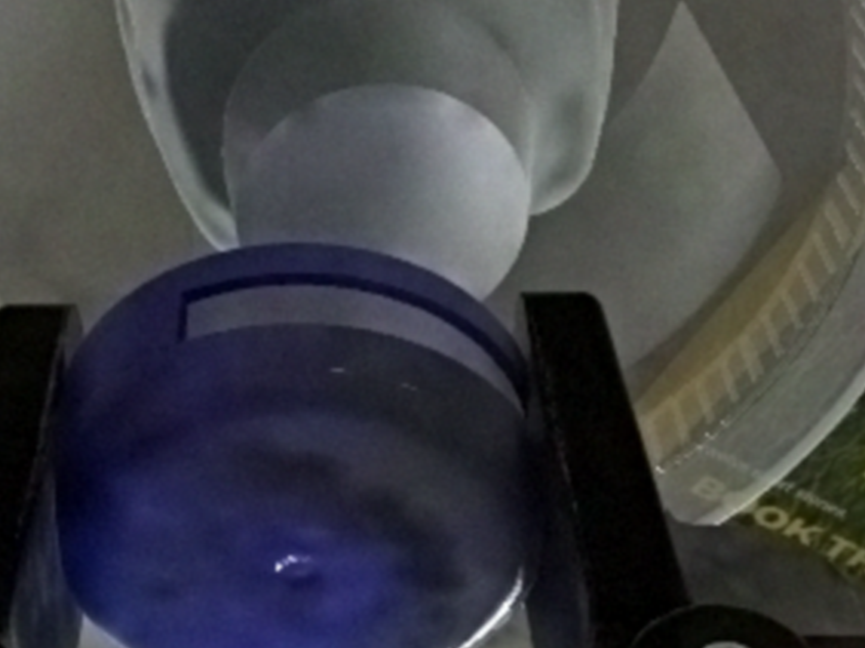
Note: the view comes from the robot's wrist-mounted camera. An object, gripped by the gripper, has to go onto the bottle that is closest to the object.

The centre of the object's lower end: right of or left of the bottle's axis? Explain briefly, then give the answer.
Leading end at [299, 428], bottle at [381, 218]
Gap along the axis ≈ 35.2 mm
Pushed straight on, it lands at [301, 212]
Its miss has a component of 79.8 px left
Scale that way ≈ 9.69 px/mm
Offset = 79.8 / 9.69 = 8.2 mm
=> left
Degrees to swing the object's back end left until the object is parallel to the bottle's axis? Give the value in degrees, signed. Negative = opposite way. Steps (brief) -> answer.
Leading end at [299, 428]
10 mm back along its center line: [298, 517]
If it were straight, that would be at [298, 508]
The difference has a component of 0.3 px left
At about 12.56 px/mm, that's 0.3 / 12.56 = 0.0 mm
Its back end leans asin(0.0 / 10) = 0° that way
=> 0
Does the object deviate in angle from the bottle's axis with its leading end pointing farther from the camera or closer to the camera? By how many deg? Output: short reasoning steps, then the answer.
Leading end at [299, 428]
10 mm back along its center line: [298, 517]
If it were straight, that would be at [298, 508]
The difference has a component of 9.2 px farther from the camera
At about 9.28 px/mm, that's 9.2 / 9.28 = 1.0 mm
Its back end leans asin(1.0 / 10) = 6° that way, so its leading end points closer to the camera
=> closer, 6°
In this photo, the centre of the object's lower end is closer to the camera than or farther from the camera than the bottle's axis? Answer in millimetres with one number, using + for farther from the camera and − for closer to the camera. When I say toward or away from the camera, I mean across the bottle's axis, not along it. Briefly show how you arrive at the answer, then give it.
Leading end at [299, 428], bottle at [381, 218]
Gap along the axis ≈ 35.2 mm
Pushed straight on, it lands at [301, 212]
Its miss has a component of 9.7 px closer to the camera
Scale that way ≈ 8.4 px/mm
Offset = 9.7 / 8.4 = 1.2 mm
=> -1.2
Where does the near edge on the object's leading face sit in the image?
[287, 239]
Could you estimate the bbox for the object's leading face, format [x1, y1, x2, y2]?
[61, 239, 536, 579]
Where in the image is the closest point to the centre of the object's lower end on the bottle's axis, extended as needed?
[396, 436]
